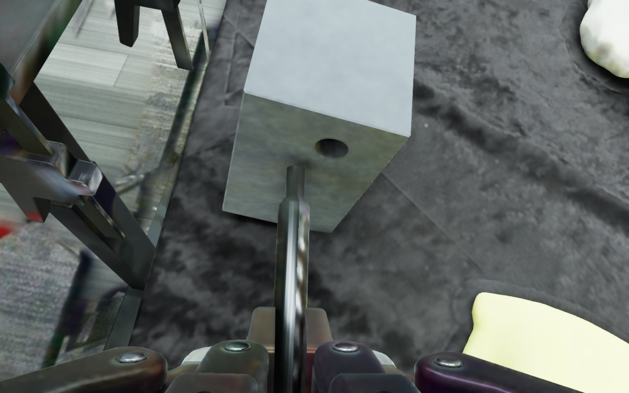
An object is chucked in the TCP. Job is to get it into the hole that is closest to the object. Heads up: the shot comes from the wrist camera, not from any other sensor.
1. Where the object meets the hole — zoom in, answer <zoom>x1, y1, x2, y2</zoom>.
<zoom>200, 100, 370, 270</zoom>
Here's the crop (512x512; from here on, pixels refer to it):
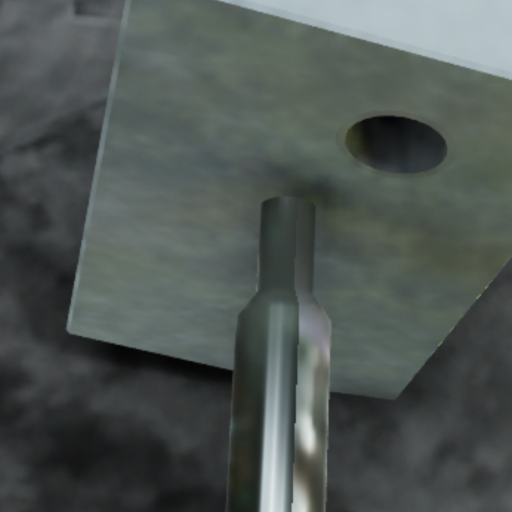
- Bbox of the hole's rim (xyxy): [345, 115, 447, 173]
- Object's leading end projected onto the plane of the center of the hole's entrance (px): (292, 181)

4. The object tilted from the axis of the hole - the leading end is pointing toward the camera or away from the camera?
Toward

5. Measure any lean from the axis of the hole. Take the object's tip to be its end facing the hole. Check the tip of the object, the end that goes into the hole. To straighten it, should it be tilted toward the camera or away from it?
Away from it
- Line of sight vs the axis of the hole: 56.8 deg
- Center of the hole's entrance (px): (396, 145)
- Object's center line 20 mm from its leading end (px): (280, 385)
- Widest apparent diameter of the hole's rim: 104 px
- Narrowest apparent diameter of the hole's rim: 57 px
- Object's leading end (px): (288, 207)

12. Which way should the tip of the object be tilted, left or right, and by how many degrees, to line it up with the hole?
Right, 6.8 degrees

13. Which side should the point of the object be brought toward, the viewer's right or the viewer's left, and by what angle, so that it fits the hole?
The viewer's right, 6.8°
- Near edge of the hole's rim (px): (402, 116)

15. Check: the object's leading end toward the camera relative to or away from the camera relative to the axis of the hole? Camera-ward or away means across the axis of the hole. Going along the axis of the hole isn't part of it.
Away

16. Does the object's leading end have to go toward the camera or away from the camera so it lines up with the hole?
Toward
